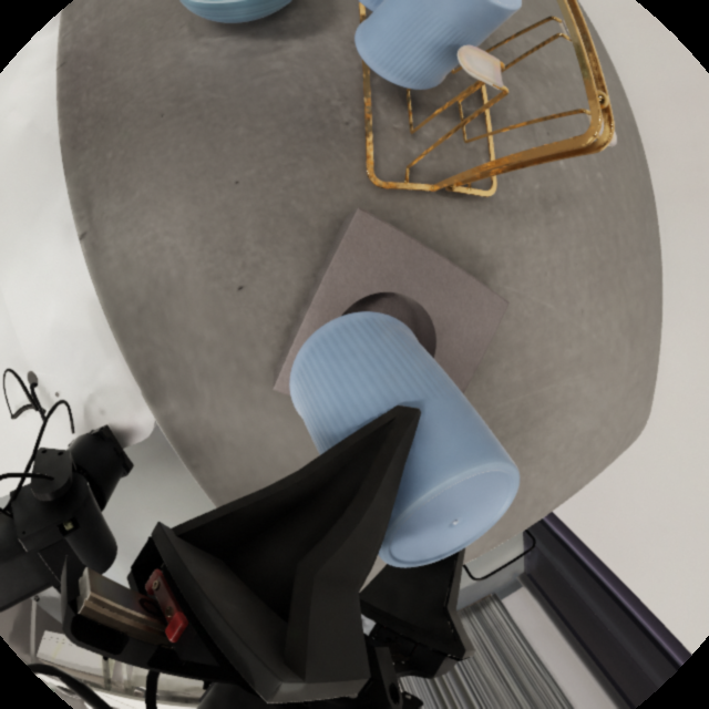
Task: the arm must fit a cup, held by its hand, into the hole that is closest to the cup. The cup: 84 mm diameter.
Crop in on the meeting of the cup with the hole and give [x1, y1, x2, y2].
[150, 210, 500, 560]
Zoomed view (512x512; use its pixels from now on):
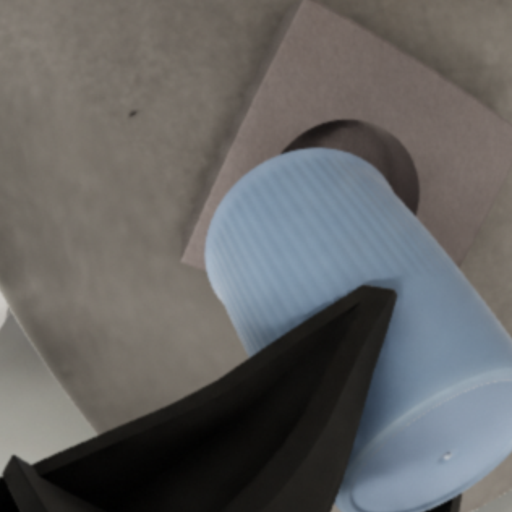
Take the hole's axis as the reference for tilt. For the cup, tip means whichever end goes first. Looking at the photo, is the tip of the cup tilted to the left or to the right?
To the left.
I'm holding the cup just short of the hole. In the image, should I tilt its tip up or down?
Down
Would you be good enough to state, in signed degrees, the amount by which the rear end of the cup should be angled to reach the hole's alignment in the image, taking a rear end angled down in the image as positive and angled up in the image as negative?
-7.4°
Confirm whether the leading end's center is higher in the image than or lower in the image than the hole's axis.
lower
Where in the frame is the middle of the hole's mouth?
[345, 202]
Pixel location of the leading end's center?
[307, 246]
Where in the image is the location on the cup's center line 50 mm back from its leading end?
[354, 318]
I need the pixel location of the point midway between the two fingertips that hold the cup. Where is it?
[421, 361]
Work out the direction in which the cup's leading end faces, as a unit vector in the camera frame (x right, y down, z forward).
[-0.29, -0.40, 0.87]
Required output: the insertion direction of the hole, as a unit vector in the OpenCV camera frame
[-0.22, -0.28, 0.93]
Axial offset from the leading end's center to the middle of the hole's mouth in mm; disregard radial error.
44.0 mm
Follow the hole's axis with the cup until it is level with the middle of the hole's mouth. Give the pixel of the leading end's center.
[286, 214]
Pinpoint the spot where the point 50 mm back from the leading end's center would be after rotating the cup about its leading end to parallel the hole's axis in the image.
[345, 303]
